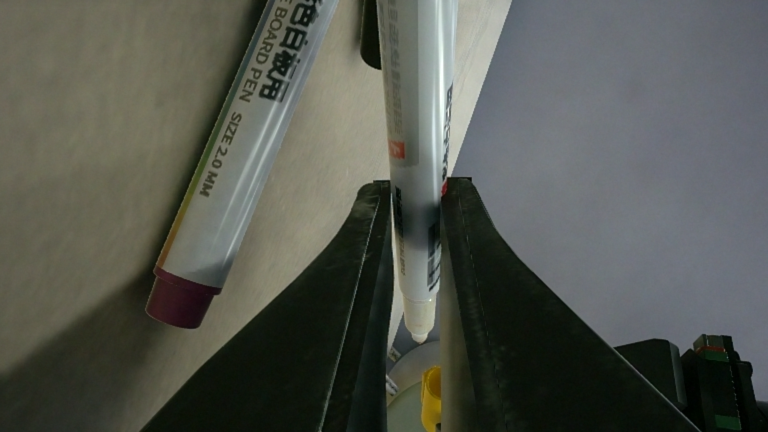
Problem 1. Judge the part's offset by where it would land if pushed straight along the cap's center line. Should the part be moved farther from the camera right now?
No
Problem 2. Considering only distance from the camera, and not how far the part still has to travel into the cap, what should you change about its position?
Move it closer to the camera
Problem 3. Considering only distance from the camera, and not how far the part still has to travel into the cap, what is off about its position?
It is too far from the camera
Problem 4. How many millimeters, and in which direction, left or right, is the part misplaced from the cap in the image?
8.0 mm, left
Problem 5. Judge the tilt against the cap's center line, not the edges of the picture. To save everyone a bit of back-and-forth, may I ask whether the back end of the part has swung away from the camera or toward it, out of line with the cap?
Away
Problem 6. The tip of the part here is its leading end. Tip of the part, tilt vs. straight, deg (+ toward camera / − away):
2°
